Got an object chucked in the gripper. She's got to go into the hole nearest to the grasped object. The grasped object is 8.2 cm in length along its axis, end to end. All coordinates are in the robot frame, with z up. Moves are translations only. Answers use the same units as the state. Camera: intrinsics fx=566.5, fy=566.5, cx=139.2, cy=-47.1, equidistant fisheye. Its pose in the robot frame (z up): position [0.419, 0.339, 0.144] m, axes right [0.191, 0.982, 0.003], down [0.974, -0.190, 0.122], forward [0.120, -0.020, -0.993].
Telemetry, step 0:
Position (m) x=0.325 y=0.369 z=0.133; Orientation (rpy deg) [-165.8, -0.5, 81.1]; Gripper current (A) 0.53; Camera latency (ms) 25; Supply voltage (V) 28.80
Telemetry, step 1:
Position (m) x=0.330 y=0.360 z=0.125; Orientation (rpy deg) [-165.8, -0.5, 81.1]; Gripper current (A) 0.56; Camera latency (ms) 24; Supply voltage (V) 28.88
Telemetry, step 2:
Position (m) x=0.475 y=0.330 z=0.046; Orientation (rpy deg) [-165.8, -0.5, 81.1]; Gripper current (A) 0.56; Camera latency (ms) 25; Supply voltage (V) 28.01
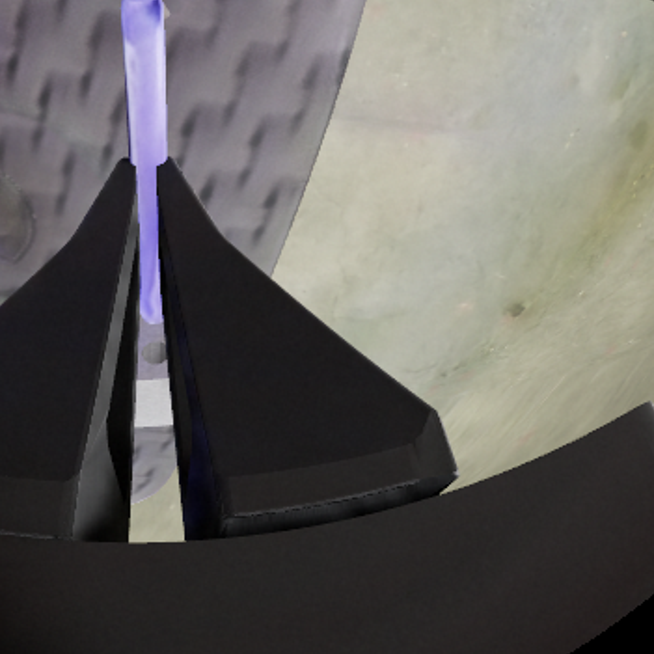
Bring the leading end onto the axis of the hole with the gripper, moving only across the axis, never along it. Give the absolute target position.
x=0.474 y=0.331 z=0.040

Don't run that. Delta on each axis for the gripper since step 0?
x=0.150 y=-0.039 z=-0.087

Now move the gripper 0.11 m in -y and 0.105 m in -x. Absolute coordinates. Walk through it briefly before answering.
Now at x=0.475 y=0.330 z=0.046
Move by x=-0.105 y=-0.110 z=0.000
x: 0.475 - 0.105 = 0.370
y: 0.330 - 0.110 = 0.220
z: 0.046 + 0.000 = 0.046
So: x=0.370 y=0.220 z=0.046
